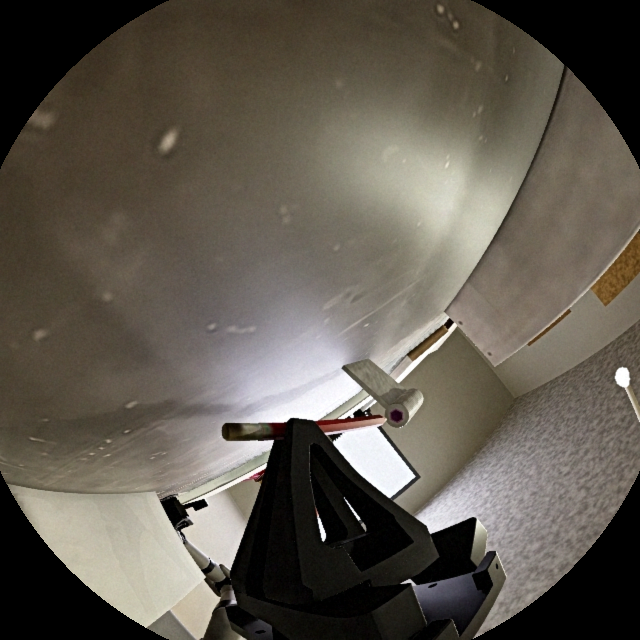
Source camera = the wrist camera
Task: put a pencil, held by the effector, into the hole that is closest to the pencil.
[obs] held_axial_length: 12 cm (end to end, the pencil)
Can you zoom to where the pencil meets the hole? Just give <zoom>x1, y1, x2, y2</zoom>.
<zoom>330, 360, 430, 460</zoom>
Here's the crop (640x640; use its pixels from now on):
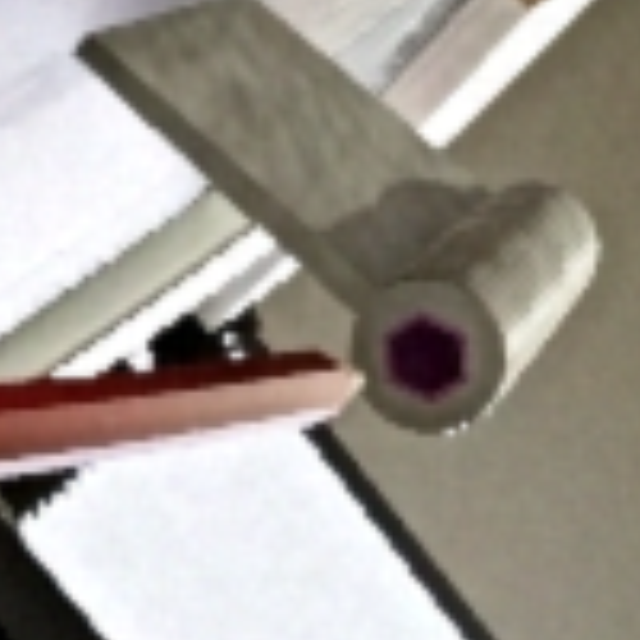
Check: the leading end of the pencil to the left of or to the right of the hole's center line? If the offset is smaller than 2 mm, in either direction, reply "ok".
ok
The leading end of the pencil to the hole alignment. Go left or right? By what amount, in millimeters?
Right, 1.2 mm
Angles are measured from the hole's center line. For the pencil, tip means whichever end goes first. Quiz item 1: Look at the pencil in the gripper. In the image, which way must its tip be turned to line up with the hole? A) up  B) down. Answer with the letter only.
A
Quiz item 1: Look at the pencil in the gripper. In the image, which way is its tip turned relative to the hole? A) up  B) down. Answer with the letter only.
B
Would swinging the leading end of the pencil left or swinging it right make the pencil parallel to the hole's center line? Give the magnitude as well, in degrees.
Left, 11 degrees
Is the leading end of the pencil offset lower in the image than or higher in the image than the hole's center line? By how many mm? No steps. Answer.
Higher, 4.2 mm
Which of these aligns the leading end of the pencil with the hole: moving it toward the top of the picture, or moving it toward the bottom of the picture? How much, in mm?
Down, 4.2 mm
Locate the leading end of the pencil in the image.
[363, 377]
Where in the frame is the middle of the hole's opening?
[425, 357]
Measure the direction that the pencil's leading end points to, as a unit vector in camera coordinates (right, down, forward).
[0.72, 0.23, 0.65]
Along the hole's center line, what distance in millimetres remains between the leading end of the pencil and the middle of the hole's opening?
19.8 mm
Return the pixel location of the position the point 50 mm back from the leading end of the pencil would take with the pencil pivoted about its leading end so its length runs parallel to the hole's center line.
[154, 559]
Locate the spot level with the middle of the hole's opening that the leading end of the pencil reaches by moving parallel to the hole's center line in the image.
[419, 325]
